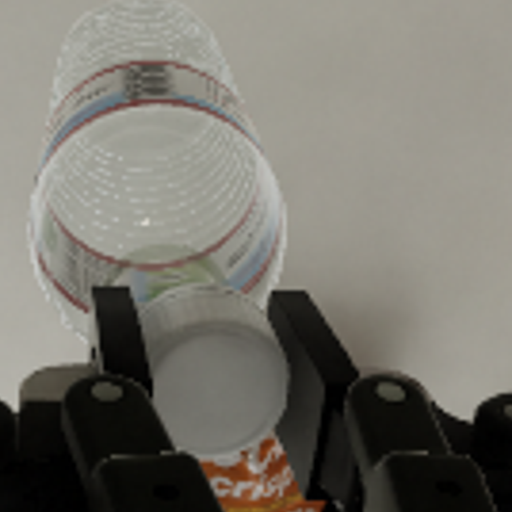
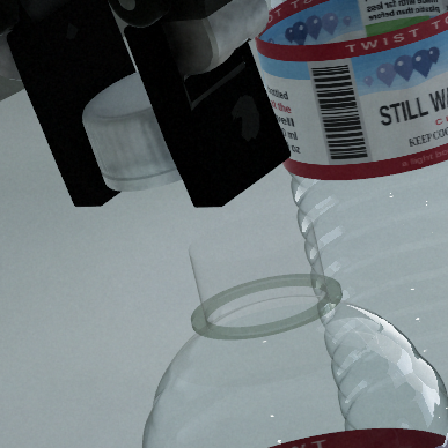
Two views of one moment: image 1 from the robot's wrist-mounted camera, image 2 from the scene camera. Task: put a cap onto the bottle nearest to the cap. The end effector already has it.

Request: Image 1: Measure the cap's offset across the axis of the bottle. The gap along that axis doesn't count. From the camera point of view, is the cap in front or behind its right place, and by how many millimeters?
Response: In front, 10.0 mm
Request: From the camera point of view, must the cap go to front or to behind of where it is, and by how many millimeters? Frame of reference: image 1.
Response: To behind, 10.0 mm
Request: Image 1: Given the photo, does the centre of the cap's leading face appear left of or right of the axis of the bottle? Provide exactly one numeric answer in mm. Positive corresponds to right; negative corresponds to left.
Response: 5.7
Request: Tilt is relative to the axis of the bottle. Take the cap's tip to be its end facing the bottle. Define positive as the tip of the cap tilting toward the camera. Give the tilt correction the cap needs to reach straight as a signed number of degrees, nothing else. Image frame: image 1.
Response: 6
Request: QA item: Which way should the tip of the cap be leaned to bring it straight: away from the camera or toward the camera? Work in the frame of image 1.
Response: The tip should be leaned 6° toward the camera.
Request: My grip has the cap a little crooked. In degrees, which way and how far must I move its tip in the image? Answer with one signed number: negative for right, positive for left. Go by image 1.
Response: -5°
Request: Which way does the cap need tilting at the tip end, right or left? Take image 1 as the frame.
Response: Right
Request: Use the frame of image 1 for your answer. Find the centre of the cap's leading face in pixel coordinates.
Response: (199,354)
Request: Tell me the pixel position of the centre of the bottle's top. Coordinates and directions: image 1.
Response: (164,307)
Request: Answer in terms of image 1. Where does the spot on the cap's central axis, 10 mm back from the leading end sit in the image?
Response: (207,381)
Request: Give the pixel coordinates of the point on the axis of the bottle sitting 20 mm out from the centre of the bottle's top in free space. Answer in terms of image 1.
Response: (169,359)
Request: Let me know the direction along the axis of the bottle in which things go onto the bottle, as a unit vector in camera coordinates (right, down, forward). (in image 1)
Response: [0.05, -0.53, 0.84]
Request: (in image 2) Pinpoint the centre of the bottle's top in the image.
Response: (265,302)
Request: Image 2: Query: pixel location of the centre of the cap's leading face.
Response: (174,156)
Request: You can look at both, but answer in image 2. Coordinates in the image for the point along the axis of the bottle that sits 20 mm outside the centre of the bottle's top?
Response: (243,206)
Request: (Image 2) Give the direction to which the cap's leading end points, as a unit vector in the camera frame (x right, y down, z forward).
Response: [0.35, 0.87, 0.36]
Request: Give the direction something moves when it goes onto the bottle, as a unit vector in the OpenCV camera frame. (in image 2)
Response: [0.23, 0.91, 0.34]
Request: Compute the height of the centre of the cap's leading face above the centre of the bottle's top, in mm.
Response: 34.3
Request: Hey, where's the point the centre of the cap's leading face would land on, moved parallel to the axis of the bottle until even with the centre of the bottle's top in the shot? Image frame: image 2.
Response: (214,322)
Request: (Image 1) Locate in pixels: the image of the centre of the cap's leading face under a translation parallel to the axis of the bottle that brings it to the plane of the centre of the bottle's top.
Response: (186,264)
